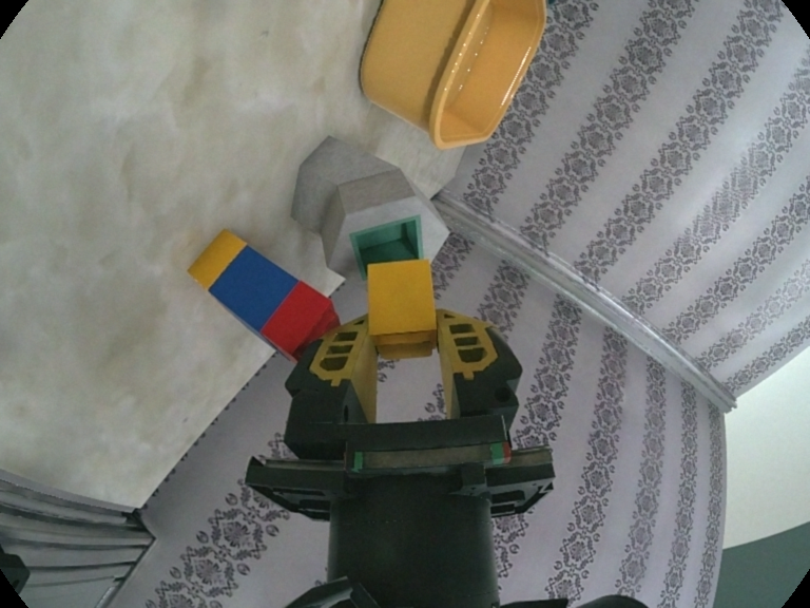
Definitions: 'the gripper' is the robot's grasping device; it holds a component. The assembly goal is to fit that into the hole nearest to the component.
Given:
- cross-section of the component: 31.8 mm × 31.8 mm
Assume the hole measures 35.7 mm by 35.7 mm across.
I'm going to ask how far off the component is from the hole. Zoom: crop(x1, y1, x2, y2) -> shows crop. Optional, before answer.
crop(280, 200, 480, 400)
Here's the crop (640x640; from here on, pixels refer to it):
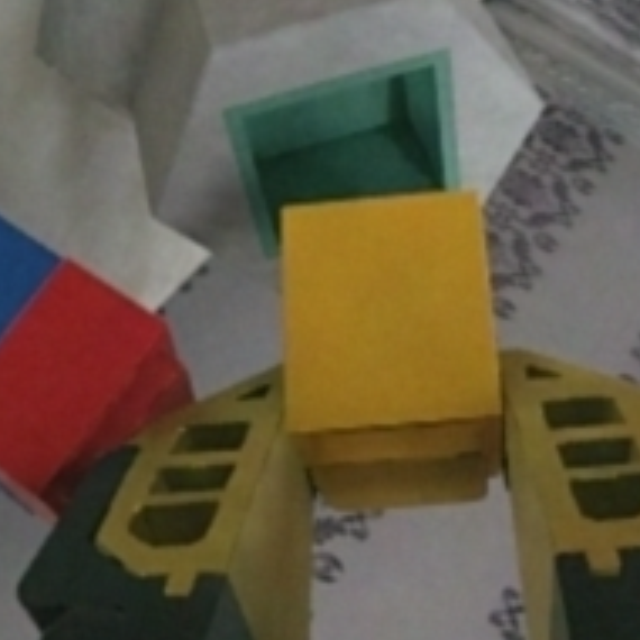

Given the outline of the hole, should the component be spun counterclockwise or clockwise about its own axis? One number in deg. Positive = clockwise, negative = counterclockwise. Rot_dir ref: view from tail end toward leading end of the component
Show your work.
Across its leading end, its midline runs from (297, 254) to (479, 237)
Matched to the hole, that would run from (297, 253) to (479, 238)
So it's rolled about 1° counterclockwise
=> 1

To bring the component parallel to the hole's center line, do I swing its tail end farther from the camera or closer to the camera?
Closer

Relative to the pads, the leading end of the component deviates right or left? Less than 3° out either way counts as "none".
none

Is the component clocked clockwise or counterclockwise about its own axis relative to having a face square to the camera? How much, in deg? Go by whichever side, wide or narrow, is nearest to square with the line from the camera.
Counterclockwise, 3°

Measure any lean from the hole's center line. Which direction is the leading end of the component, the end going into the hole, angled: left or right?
right

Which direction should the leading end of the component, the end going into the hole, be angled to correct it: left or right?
left

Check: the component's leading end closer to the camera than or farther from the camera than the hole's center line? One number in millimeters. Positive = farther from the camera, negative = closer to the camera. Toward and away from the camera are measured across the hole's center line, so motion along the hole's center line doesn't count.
-1.8

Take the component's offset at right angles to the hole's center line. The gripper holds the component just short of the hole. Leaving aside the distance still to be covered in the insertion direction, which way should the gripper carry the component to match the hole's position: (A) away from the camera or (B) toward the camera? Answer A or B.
A
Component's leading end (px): (388, 245)
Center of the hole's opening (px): (351, 159)
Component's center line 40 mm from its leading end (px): (402, 467)
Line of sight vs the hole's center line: 45°
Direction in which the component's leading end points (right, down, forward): [-0.06, -0.91, 0.42]

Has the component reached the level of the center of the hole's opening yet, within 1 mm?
No
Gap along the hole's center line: 24.4 mm
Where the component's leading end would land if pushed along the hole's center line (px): (351, 152)
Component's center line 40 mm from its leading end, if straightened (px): (462, 436)
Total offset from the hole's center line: 1.8 mm
